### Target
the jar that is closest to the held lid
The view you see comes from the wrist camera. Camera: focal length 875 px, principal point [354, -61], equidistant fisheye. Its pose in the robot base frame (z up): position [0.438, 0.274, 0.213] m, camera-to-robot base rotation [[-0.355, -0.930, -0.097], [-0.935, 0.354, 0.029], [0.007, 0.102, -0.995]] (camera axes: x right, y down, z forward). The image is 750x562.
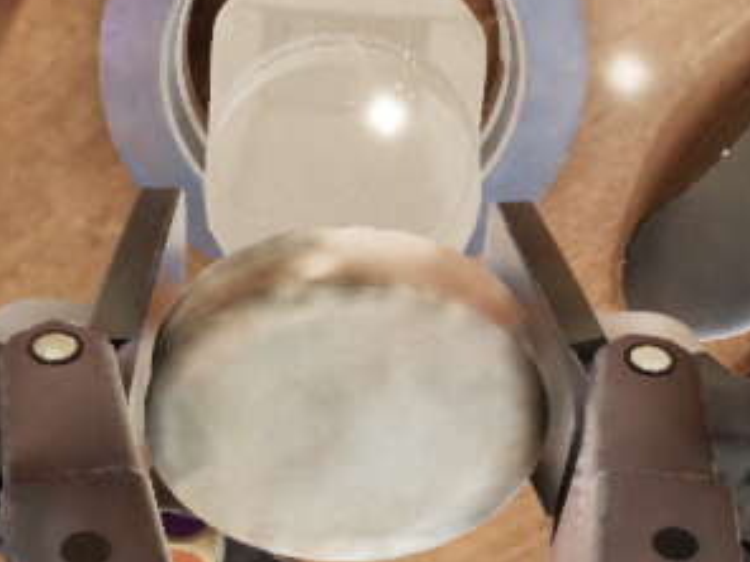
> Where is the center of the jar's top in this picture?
[342, 197]
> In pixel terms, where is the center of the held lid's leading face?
[344, 384]
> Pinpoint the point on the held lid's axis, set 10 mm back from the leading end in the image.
[345, 442]
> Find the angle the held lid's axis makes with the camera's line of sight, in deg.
40.9°
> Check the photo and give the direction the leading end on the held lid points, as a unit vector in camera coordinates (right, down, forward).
[-0.02, -0.20, 0.98]
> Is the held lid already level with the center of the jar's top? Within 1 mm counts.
no
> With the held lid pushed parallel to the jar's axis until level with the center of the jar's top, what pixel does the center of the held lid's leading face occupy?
[345, 307]
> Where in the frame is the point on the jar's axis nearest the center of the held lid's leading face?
[340, 263]
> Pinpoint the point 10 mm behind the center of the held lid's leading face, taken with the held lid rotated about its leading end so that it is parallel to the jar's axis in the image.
[344, 435]
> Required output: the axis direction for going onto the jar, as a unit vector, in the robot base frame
[0.00, 0.00, -1.00]
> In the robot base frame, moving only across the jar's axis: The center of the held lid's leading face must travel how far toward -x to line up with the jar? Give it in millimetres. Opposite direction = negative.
-15.7
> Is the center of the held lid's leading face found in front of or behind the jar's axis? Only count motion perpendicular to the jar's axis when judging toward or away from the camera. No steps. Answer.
behind
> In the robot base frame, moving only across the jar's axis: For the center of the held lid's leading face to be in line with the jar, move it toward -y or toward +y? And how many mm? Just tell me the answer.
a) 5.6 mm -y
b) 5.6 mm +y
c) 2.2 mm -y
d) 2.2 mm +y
a
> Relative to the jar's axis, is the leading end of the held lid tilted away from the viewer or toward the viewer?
toward
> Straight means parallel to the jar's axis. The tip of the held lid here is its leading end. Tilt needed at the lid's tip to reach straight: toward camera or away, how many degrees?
Away, 5.9°
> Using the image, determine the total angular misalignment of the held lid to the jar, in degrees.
5.9°
